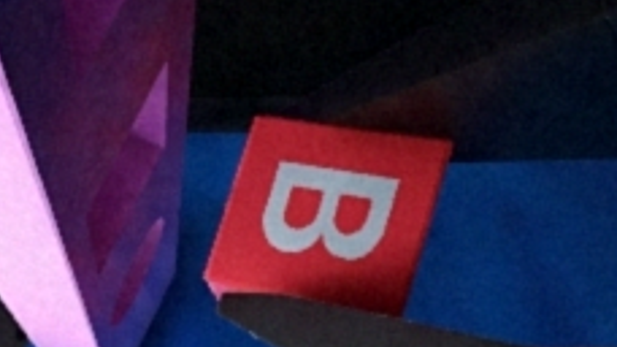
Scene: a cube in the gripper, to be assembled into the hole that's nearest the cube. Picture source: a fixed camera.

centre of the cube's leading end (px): [239, 224]
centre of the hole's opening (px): [130, 176]
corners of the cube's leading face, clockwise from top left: [255, 112], [269, 180], [226, 318], [202, 278]
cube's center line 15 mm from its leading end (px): [324, 240]
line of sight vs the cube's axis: 79°
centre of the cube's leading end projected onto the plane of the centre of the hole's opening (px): [133, 182]
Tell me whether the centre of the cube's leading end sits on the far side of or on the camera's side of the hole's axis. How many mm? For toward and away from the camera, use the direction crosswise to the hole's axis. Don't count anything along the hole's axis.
Hard to tell from this view: somewhere between 1.0 mm to the far side and 12.0 mm to the far side. A closer look or another angle would help.
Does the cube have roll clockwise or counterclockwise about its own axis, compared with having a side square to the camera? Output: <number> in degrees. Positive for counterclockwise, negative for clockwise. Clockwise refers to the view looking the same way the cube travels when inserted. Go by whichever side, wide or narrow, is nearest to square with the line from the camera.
-17
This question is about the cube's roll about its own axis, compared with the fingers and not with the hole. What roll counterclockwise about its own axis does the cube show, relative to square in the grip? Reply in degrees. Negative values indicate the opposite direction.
0
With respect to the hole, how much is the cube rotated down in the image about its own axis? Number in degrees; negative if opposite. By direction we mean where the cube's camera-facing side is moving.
6
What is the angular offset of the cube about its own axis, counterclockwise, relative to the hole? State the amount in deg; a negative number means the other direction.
6
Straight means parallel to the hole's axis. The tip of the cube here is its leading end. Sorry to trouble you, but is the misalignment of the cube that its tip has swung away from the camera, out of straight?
Yes
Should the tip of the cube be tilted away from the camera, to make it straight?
No
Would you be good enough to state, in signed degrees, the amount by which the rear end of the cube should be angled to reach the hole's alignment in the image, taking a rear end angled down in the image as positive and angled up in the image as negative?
+10°
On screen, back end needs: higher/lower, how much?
Lower, 10°
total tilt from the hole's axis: 13°
